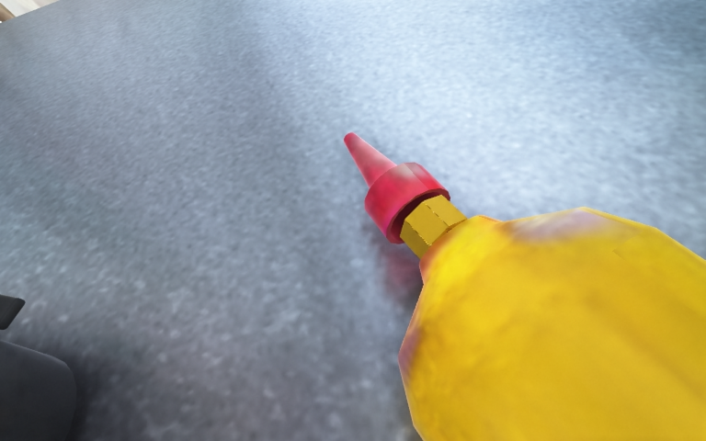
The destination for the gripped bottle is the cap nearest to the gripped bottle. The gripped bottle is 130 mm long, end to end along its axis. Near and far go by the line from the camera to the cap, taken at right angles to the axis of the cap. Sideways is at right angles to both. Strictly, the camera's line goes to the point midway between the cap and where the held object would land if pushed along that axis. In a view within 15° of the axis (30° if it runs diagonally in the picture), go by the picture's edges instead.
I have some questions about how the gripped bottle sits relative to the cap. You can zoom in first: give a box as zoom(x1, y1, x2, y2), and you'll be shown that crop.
zoom(350, 161, 630, 441)
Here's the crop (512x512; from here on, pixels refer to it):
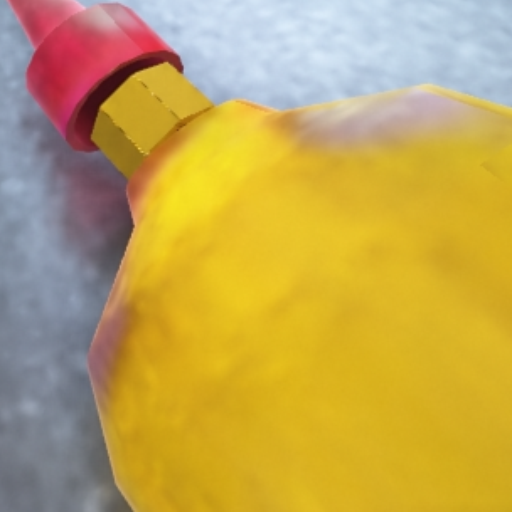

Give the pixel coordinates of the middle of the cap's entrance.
x=124, y=102

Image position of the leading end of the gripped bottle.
x=136, y=107

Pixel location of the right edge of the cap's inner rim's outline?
x=172, y=64

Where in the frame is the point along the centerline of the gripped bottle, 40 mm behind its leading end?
x=384, y=355

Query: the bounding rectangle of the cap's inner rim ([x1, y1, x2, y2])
[73, 57, 173, 144]

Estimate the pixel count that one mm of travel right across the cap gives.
7.2

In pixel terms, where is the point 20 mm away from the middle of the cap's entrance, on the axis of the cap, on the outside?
x=215, y=212

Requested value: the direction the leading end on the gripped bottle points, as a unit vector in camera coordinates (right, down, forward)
[-0.52, -0.64, 0.57]

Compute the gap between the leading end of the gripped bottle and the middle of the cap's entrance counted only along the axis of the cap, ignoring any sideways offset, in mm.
2.8 mm

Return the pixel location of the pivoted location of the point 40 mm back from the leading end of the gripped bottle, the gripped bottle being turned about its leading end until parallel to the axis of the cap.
x=359, y=373

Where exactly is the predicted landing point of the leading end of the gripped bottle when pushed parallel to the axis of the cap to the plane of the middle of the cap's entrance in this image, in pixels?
x=125, y=93

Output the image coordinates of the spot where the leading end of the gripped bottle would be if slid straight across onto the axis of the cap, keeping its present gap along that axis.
x=136, y=116

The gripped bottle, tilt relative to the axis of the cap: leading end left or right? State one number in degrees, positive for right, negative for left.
-4

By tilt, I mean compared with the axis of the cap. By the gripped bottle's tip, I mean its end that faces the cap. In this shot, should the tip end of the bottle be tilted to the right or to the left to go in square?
It should be tilted to the right.

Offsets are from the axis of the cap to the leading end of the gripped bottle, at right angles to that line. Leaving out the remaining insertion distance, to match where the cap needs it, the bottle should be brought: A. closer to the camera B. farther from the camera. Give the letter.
B

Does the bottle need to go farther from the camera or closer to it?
Farther from the camera, by 2.0 mm.
